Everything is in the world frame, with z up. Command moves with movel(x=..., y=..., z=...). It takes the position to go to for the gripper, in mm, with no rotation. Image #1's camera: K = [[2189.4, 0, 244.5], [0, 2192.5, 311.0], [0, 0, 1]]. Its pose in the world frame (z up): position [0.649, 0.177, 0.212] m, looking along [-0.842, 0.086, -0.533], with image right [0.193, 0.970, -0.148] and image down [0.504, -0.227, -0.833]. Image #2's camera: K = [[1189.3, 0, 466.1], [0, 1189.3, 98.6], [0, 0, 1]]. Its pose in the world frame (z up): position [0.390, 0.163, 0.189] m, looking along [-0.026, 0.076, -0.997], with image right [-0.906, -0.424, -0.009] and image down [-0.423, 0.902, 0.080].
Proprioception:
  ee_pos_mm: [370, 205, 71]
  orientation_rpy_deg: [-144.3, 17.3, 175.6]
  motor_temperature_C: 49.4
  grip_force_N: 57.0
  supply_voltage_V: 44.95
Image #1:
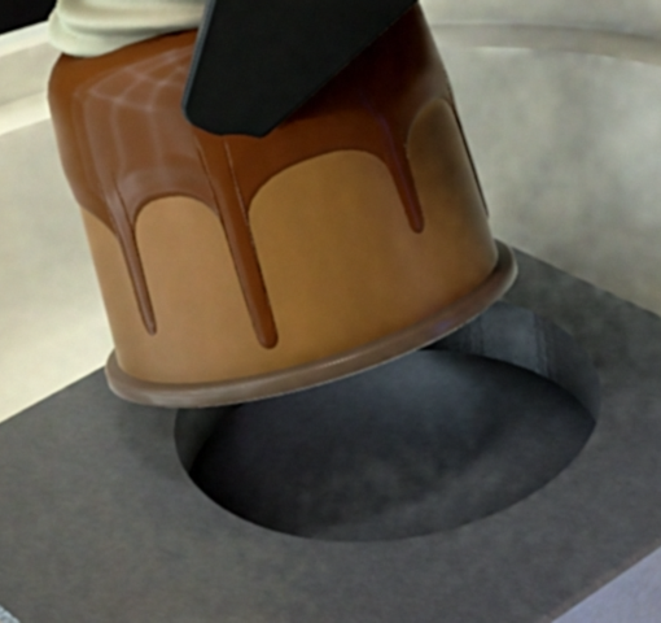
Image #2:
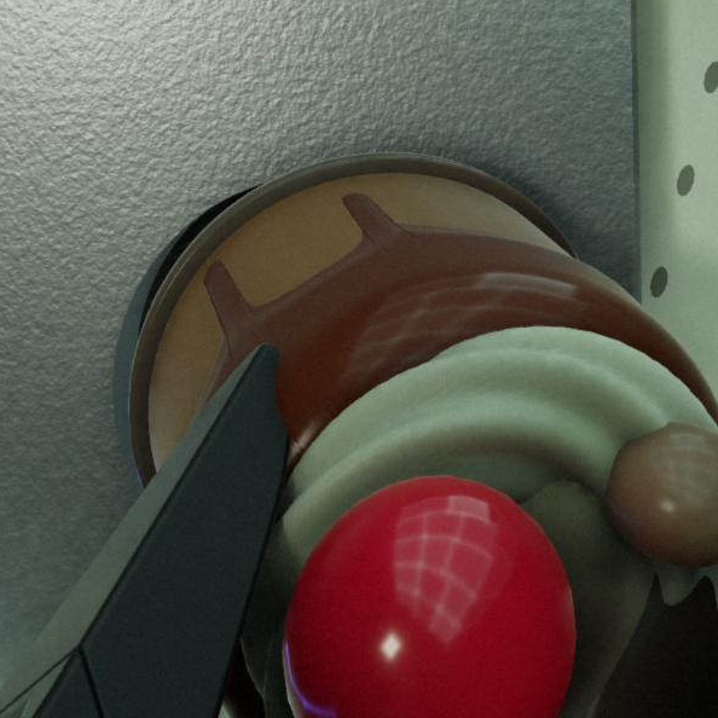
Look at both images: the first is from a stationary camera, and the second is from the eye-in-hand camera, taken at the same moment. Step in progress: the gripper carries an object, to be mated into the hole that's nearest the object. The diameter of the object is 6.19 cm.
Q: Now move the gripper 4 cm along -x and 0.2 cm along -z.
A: movel(x=330, y=205, z=69)
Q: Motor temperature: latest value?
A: 49.4 C
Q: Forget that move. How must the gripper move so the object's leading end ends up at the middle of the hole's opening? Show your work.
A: Now at [370, 205, 71]
Move by [4, 8, -14]
x: 370 + 4 = 374
y: 205 + 8 = 213
z: 71 - 14 = 57
Answer: movel(x=374, y=213, z=57)
